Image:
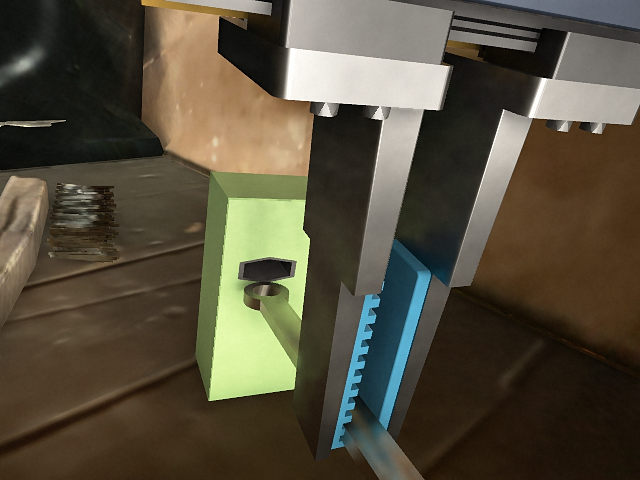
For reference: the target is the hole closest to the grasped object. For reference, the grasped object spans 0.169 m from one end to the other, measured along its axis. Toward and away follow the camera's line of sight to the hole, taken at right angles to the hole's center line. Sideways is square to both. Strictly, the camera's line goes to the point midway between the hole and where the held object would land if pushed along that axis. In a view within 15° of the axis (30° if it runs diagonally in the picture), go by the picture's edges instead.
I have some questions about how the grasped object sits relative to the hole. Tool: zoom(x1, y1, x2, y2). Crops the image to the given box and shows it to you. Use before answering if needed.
zoom(190, 200, 370, 380)
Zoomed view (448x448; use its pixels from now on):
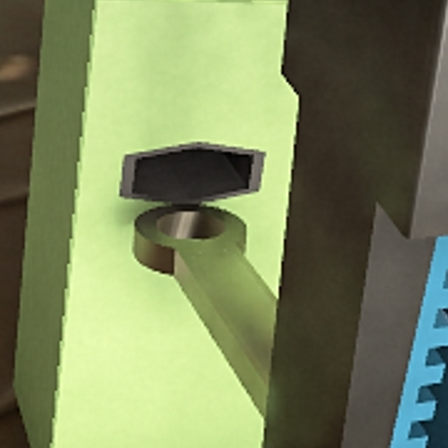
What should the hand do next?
Tilt the grasped object's tail end 3° left and 5° to the far side, pivoting on its leading end. Shift the grasped object 6.0 mm right and 3.2 mm to the near side. Then guide it straight in.
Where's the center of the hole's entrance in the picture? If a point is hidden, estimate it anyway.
[193, 174]
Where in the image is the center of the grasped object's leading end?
[174, 216]
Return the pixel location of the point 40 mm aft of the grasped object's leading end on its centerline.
[261, 342]
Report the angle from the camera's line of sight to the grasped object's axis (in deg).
29°
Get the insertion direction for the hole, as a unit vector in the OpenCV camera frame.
[-0.38, -0.40, 0.83]
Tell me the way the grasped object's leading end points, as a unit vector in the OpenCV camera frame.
[-0.38, -0.32, 0.87]
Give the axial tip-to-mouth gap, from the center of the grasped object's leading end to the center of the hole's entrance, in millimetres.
2.6 mm
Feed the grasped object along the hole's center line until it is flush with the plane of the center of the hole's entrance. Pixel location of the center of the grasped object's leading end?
[169, 208]
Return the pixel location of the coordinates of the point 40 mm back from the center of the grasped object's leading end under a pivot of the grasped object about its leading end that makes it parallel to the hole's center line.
[261, 367]
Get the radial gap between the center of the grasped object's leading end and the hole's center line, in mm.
6.8 mm
